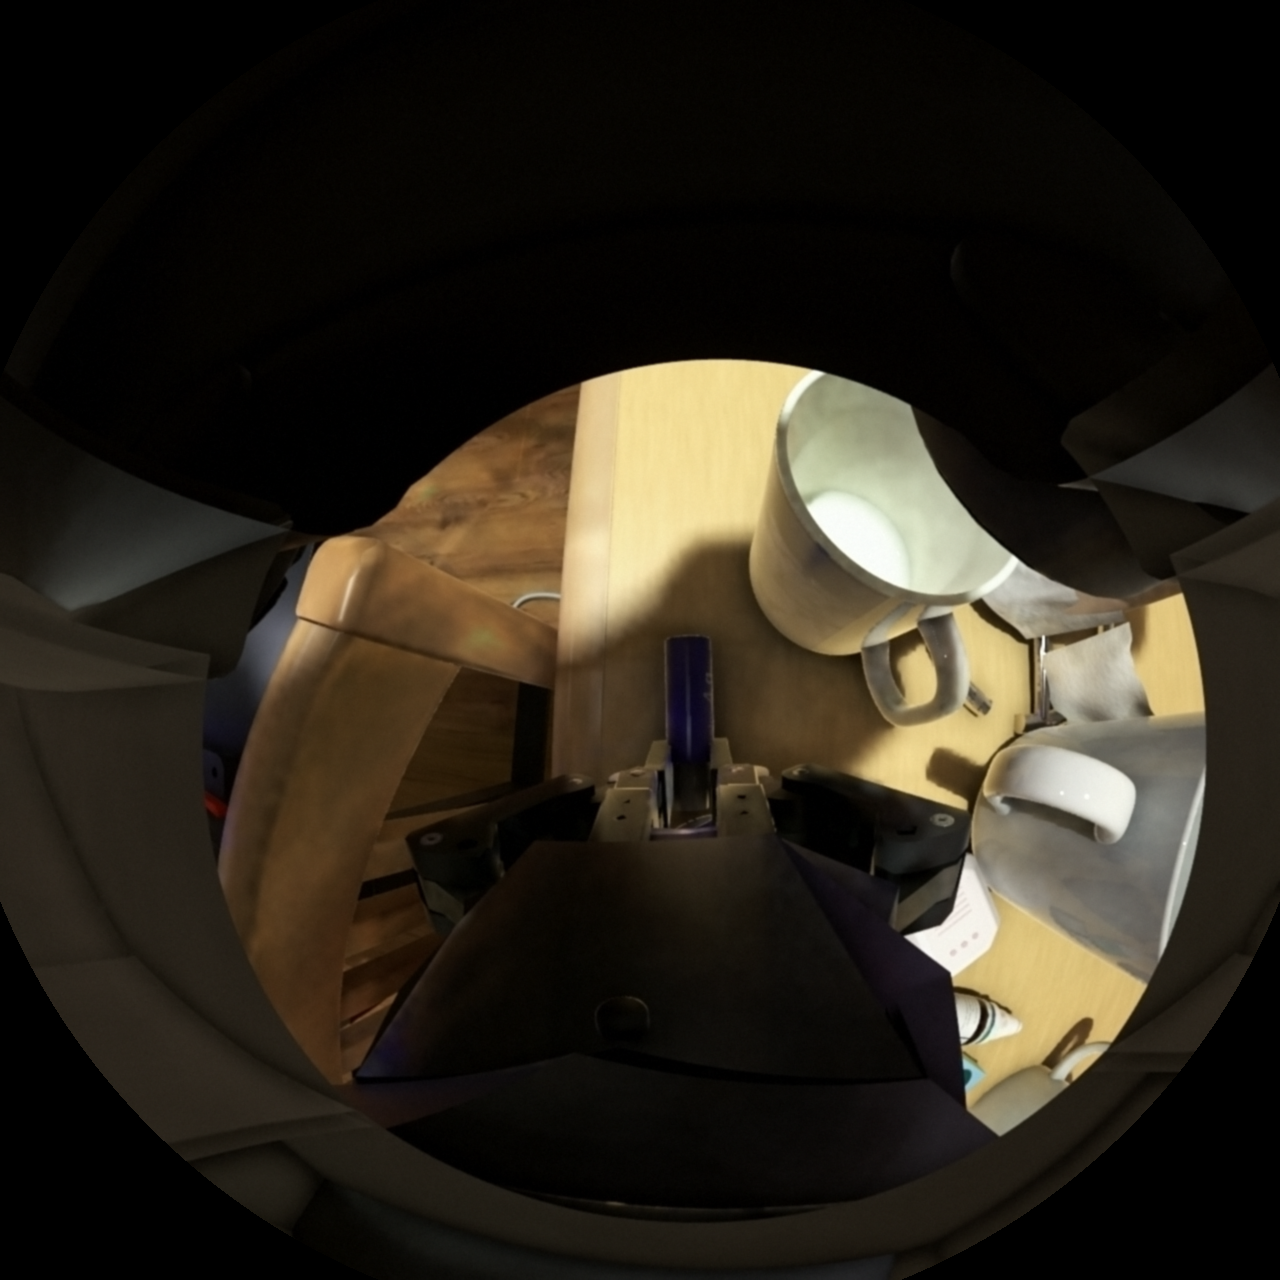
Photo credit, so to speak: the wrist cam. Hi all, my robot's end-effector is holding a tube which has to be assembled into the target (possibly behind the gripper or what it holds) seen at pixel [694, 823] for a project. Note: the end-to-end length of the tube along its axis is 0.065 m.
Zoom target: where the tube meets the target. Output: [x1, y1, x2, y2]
[600, 660, 790, 850]
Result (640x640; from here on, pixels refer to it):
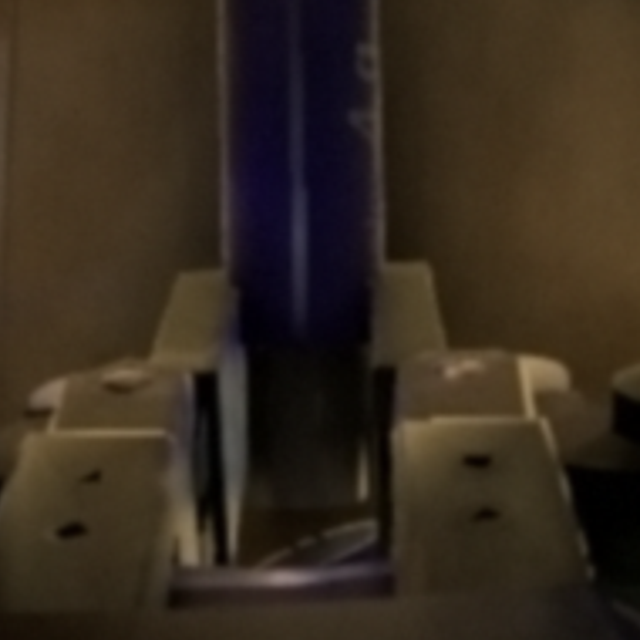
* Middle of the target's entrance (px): [317, 551]
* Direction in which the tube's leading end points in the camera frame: [0.01, 0.98, -0.19]
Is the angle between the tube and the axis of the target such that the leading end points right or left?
Left
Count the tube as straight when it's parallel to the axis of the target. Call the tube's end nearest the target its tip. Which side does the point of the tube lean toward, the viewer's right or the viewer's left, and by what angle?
The viewer's left, 20.7°
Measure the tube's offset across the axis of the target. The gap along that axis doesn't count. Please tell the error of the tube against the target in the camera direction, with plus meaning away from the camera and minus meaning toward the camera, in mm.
-5.8 mm
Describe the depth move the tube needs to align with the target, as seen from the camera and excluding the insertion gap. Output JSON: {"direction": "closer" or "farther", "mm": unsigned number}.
{"direction": "farther", "mm": 5.8}
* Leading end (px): [307, 499]
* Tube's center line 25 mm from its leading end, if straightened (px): [226, 296]
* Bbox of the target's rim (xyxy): [256, 525, 377, 577]
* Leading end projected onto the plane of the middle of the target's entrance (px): [330, 556]
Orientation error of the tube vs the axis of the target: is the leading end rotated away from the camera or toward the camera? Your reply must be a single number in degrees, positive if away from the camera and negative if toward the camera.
1.1
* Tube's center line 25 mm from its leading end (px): [305, 280]
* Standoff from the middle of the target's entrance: 7.3 mm
